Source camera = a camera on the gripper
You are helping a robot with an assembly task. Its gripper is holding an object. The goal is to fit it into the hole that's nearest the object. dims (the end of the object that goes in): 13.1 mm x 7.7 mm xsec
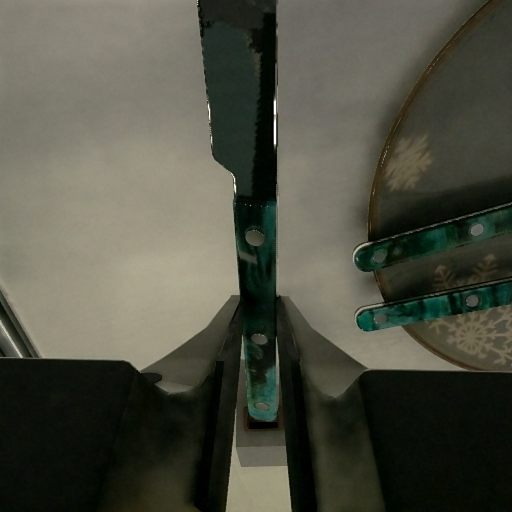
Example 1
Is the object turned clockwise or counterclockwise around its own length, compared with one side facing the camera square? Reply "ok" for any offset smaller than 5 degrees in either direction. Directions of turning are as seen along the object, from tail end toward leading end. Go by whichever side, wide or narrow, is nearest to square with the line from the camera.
clockwise

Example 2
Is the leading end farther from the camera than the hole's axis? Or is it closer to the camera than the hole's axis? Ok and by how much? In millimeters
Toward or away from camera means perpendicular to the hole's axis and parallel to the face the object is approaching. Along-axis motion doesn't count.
farther, 1.8 mm

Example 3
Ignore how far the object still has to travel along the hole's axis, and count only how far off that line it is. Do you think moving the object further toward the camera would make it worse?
No

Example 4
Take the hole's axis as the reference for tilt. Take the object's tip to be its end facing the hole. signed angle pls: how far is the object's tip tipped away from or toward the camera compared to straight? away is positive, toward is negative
-13°

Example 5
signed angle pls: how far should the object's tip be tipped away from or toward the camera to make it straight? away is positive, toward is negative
+13°

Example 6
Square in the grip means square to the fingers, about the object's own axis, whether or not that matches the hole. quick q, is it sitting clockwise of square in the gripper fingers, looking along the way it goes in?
yes

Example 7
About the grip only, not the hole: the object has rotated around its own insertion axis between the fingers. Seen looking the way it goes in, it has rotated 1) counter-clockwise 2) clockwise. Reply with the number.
2

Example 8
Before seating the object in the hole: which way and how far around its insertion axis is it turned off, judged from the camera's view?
clockwise 13°

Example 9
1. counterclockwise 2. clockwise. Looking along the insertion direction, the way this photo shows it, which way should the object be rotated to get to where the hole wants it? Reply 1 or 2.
1

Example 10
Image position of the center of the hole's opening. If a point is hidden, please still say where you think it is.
[263, 418]

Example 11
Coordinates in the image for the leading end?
[263, 413]

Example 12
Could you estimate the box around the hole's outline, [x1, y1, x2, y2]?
[247, 407, 279, 429]

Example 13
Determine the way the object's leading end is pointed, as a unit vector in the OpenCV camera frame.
[0.03, 0.77, 0.64]

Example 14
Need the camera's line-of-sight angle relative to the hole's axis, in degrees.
16 degrees

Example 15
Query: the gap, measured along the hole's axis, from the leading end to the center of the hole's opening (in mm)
0.9 mm

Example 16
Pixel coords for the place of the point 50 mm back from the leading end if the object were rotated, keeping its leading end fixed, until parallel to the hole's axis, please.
[262, 373]

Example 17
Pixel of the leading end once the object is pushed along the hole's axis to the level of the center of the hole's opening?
[263, 414]
